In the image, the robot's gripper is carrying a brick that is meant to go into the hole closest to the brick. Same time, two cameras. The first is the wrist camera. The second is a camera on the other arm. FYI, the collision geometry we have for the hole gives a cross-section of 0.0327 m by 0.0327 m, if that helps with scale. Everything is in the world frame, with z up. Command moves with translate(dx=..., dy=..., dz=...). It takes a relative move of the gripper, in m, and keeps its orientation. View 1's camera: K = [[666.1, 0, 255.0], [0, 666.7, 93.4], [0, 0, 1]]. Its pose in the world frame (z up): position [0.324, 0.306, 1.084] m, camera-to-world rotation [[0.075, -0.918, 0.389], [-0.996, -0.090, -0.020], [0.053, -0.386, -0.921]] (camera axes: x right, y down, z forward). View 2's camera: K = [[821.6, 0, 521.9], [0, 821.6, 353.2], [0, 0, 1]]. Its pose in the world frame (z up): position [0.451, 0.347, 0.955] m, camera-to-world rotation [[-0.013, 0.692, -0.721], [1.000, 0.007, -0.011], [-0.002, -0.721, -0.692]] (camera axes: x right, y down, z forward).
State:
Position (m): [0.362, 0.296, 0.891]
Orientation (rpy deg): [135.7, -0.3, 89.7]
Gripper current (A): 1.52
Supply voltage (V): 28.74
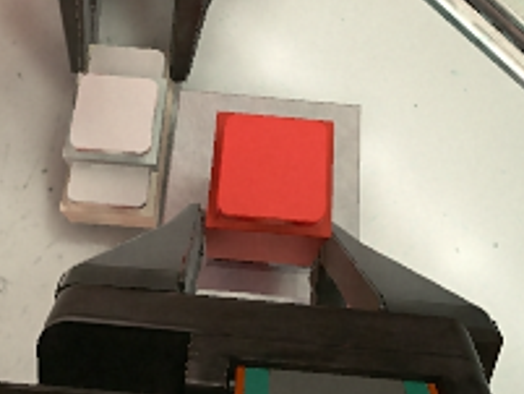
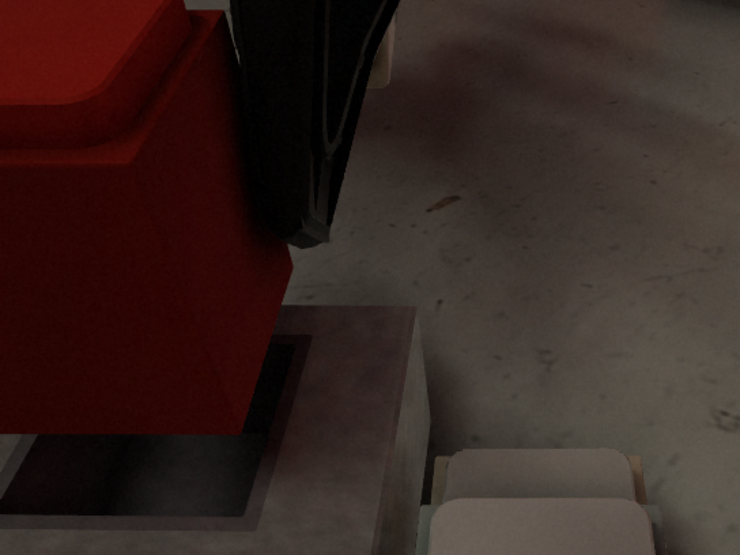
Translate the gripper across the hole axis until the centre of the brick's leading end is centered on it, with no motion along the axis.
translate(dx=0.002, dy=-0.003, dz=0.000)
